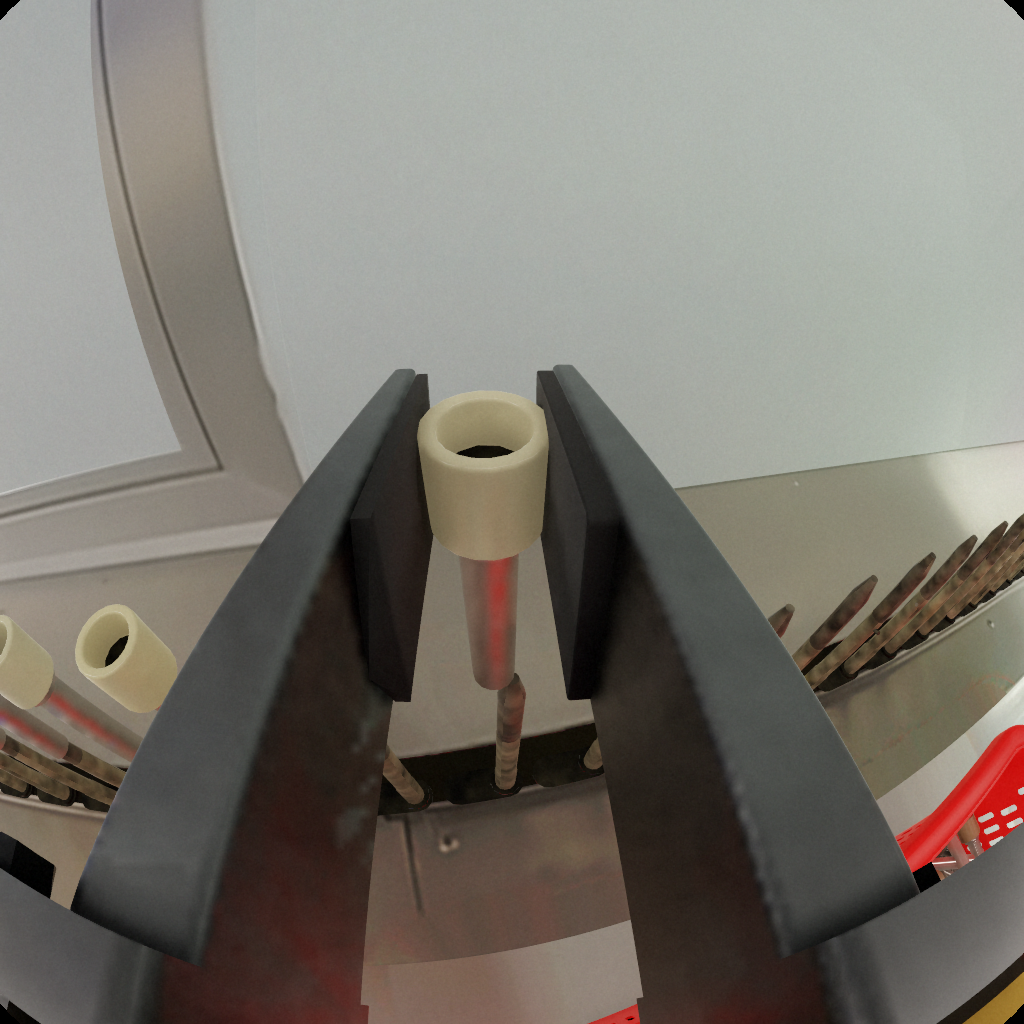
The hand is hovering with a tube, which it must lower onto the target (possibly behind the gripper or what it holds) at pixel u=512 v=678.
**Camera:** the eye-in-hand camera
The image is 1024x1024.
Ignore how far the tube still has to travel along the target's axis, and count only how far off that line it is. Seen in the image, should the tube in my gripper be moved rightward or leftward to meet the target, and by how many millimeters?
Rightward, 5.6 mm

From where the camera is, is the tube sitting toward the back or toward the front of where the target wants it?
back
